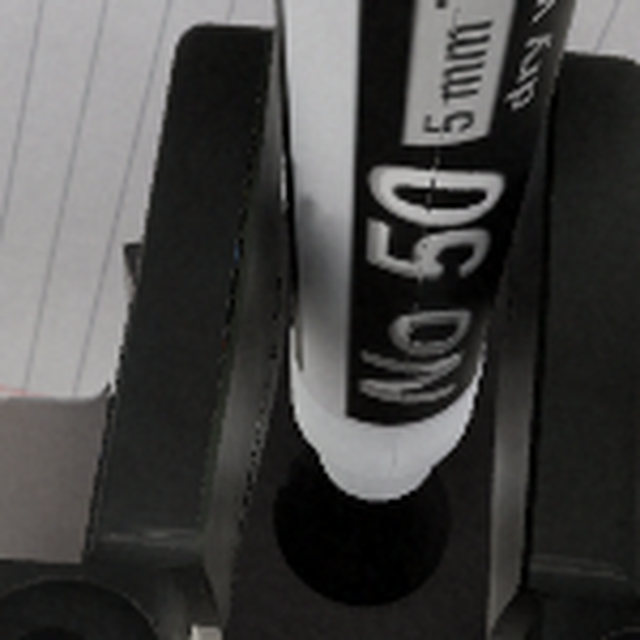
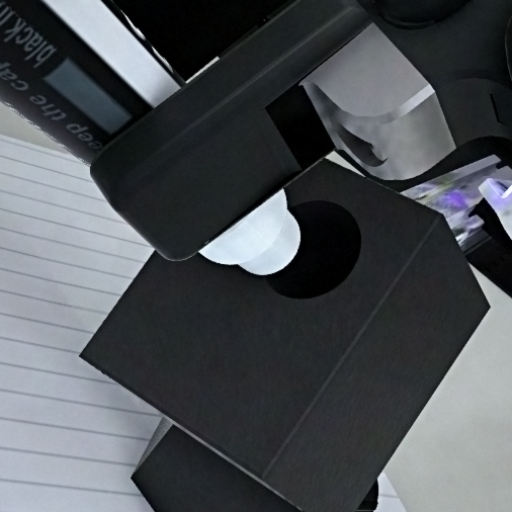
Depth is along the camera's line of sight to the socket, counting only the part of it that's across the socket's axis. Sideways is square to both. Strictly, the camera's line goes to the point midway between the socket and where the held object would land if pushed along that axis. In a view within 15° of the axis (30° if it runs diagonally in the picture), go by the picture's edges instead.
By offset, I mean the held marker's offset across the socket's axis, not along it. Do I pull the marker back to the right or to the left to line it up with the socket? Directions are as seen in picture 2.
right
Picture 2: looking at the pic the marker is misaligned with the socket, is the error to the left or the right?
to the left
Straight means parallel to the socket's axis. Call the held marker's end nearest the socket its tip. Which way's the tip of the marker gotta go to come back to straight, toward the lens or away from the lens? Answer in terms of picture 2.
Toward
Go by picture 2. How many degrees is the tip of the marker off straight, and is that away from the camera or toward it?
5°, away from the camera
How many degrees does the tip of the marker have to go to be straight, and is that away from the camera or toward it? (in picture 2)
5°, toward the camera
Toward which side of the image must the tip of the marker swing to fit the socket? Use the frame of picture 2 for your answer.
Left
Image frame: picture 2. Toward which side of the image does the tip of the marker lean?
Right
